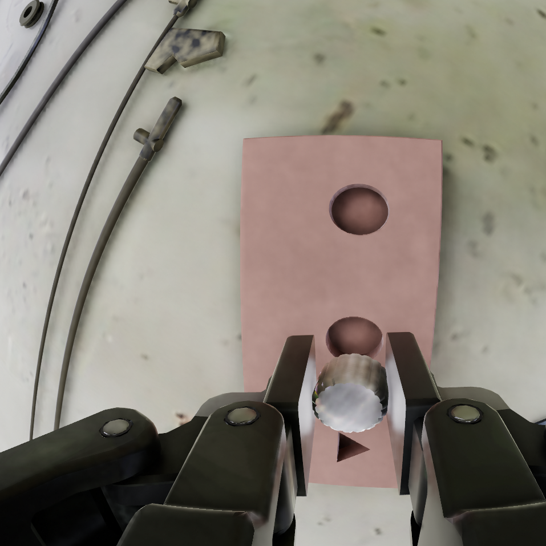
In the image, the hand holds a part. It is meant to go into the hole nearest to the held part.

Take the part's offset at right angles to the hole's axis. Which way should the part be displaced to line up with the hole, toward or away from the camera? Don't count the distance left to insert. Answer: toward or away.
toward
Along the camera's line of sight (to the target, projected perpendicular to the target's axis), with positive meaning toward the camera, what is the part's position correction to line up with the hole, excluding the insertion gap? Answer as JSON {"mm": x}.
{"mm": 1.3}
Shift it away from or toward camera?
Toward
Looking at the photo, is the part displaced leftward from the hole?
No
